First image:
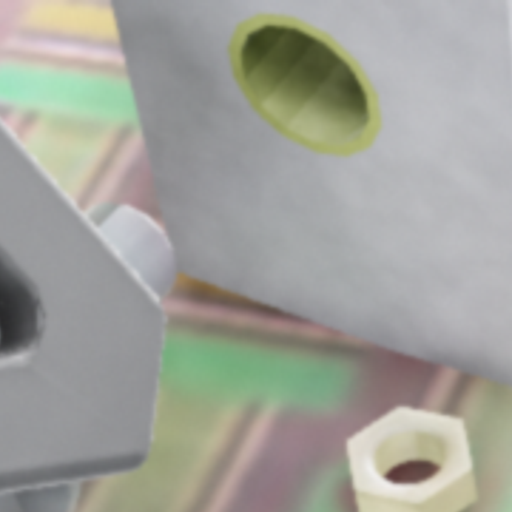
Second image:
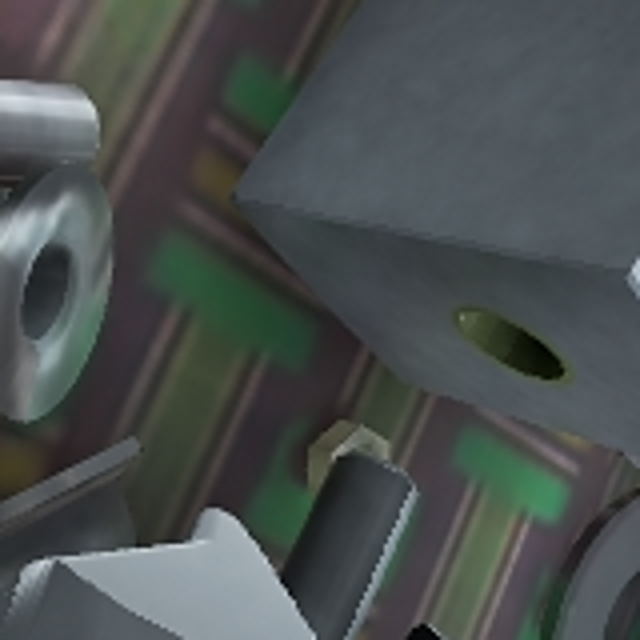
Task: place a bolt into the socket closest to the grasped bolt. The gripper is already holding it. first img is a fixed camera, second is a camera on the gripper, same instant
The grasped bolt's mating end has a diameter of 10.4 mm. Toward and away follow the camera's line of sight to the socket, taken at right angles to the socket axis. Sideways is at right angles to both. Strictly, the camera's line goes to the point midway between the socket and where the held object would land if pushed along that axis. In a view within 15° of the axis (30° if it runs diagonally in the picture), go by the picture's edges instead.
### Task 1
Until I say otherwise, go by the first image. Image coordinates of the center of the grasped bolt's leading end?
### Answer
(136, 243)

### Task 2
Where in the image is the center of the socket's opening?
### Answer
(304, 86)

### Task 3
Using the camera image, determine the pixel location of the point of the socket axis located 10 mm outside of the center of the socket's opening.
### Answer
(247, 154)

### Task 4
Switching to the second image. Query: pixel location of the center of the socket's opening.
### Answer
(511, 346)

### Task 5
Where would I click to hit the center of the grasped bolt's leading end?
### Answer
(380, 468)

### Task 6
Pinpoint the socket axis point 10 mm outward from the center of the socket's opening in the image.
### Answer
(471, 417)

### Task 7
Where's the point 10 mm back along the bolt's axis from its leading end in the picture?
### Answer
(343, 548)

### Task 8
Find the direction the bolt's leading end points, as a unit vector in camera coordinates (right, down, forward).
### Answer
[0.42, -0.82, 0.39]

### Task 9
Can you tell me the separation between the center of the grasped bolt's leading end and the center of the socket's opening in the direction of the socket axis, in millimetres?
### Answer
21.2

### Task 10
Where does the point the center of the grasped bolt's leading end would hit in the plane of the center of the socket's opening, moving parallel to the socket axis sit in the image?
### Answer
(469, 315)

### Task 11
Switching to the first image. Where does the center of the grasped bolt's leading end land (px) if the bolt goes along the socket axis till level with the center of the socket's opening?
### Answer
(259, 97)

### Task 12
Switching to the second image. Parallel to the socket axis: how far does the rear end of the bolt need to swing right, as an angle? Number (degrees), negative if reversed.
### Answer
-6

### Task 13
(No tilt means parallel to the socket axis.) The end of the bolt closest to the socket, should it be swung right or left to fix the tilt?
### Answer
It should be swung right.

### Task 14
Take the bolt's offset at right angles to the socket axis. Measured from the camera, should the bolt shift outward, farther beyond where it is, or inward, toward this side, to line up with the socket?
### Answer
Outward

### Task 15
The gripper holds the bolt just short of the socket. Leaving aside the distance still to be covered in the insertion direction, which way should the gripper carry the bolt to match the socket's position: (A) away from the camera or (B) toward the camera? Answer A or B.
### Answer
A

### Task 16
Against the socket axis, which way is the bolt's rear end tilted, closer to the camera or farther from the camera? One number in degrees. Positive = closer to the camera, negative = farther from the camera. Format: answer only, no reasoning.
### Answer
4

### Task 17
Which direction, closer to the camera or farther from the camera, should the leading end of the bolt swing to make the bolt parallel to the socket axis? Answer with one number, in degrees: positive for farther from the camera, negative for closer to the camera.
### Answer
-4

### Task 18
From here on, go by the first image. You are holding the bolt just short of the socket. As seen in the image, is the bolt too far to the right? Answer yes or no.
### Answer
No

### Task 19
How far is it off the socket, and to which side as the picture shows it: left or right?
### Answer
2.5 mm to the left
